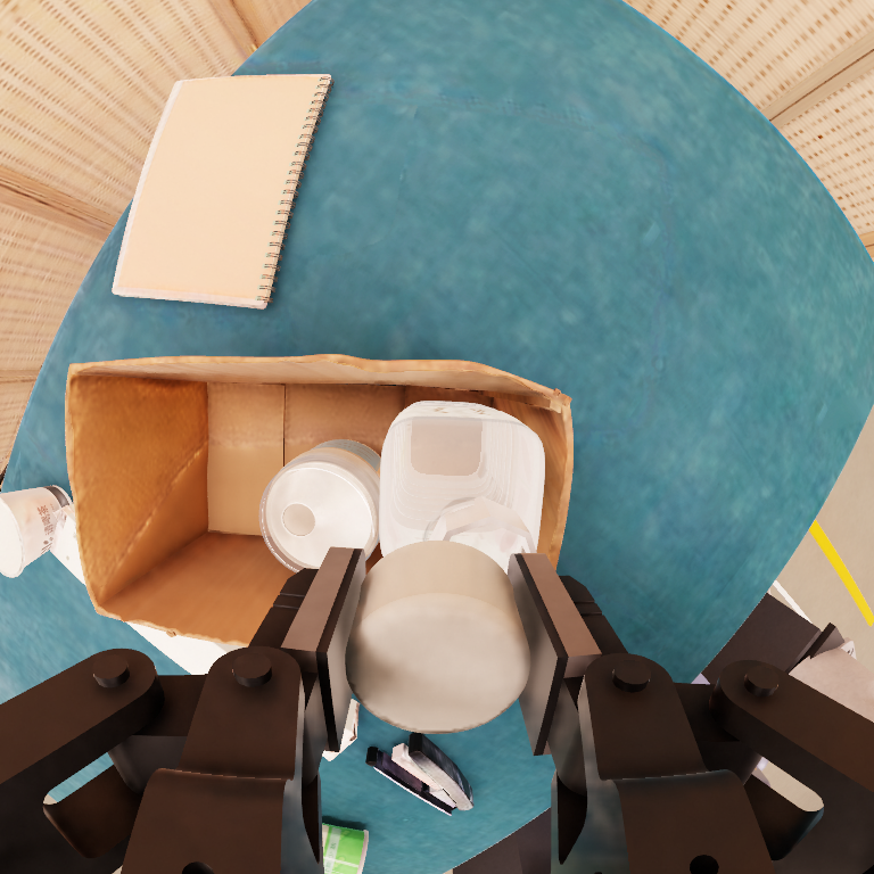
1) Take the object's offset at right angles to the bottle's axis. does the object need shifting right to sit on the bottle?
yes
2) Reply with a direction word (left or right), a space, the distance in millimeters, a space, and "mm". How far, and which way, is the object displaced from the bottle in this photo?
left 11.6 mm
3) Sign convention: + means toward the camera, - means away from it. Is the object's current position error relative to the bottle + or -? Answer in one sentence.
The error is -.
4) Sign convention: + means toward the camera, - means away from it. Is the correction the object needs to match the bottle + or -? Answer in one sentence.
The correction is +.
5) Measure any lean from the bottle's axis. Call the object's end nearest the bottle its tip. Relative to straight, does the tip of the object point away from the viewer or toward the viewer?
toward
